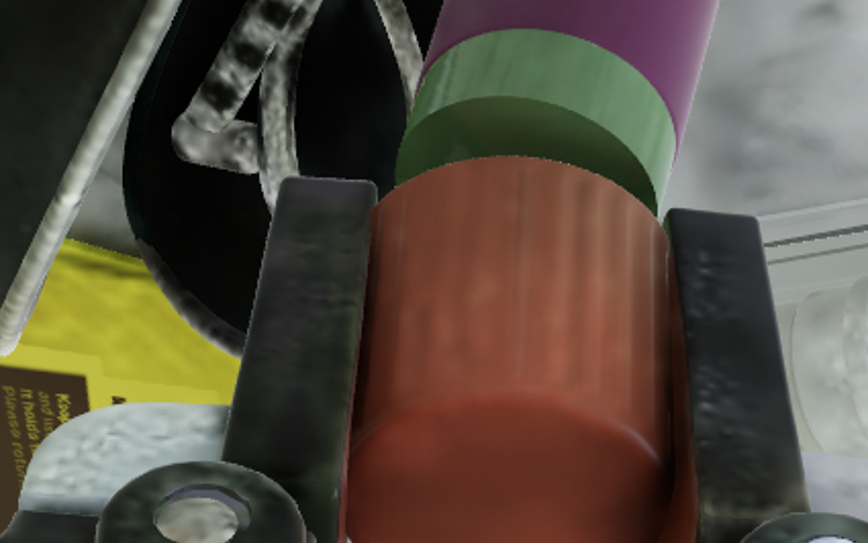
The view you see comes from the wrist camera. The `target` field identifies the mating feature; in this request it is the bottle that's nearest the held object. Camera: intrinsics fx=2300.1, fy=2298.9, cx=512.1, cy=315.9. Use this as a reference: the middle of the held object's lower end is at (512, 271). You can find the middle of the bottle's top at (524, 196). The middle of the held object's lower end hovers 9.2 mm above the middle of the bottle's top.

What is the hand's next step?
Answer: Swing the held object's back end 10° left and 3° to the far side, pivoting on its leading end. Move the held object 1 mm left and 2 mm to the far side. Then push it straight on.
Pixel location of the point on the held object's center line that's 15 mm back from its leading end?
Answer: (505, 430)
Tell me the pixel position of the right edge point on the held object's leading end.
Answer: (671, 297)
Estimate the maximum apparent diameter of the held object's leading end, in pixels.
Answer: 326 px
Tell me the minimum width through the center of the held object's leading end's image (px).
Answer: 224 px
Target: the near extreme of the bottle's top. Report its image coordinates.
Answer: (552, 103)
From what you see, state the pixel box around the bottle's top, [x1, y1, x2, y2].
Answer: [394, 96, 657, 290]
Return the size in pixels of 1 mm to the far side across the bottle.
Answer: 9.0
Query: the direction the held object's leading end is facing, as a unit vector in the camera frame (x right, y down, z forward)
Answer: [0.03, -0.74, 0.67]
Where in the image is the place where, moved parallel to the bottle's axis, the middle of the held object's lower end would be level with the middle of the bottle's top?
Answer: (538, 183)
